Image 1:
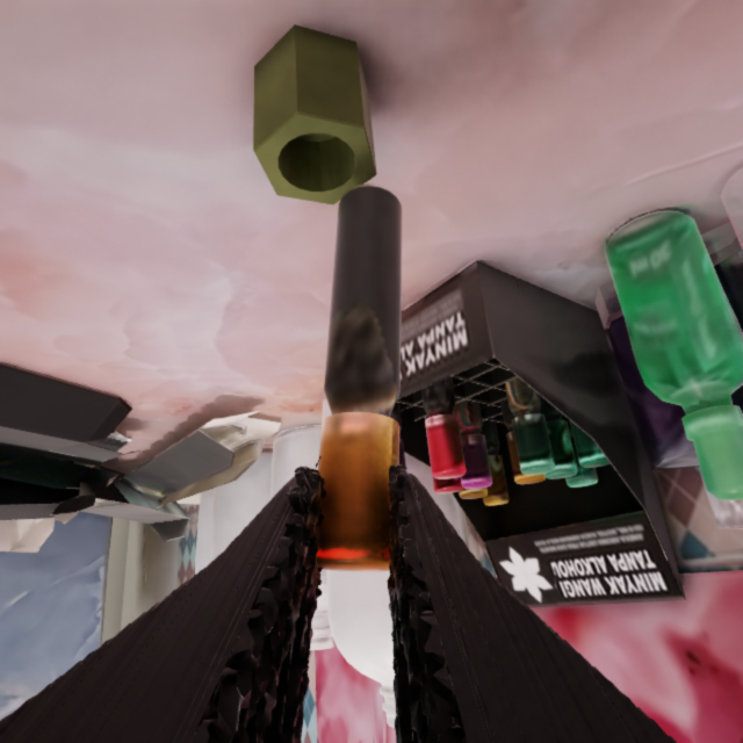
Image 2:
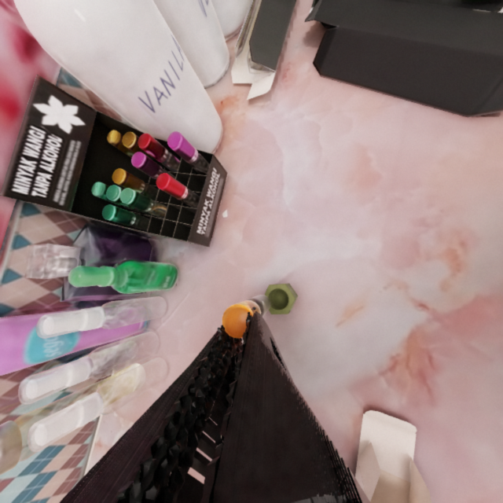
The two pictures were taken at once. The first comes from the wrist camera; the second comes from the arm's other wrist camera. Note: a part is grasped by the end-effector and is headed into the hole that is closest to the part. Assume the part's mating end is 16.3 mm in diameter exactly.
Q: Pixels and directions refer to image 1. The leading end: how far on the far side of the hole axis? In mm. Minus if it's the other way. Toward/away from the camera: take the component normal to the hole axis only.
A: 2.1
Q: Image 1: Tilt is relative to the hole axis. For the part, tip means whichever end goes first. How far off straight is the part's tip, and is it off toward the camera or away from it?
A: 2°, away from the camera
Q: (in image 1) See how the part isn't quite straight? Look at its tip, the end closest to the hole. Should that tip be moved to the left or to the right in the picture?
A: Left
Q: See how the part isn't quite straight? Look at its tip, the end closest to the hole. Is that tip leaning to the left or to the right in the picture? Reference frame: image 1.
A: Right
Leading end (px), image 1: x=370, y=205
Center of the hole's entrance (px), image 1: x=317, y=164
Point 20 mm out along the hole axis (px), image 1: x=320, y=226
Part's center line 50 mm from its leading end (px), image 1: x=361, y=385
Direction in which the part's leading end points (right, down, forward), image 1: [0.04, -0.91, 0.42]
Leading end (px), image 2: x=262, y=303
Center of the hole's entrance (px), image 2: x=278, y=299
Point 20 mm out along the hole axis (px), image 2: x=274, y=301
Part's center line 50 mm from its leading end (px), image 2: x=251, y=310
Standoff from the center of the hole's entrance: 12.8 mm
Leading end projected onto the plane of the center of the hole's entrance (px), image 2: x=265, y=301
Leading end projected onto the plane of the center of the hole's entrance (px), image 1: x=366, y=167
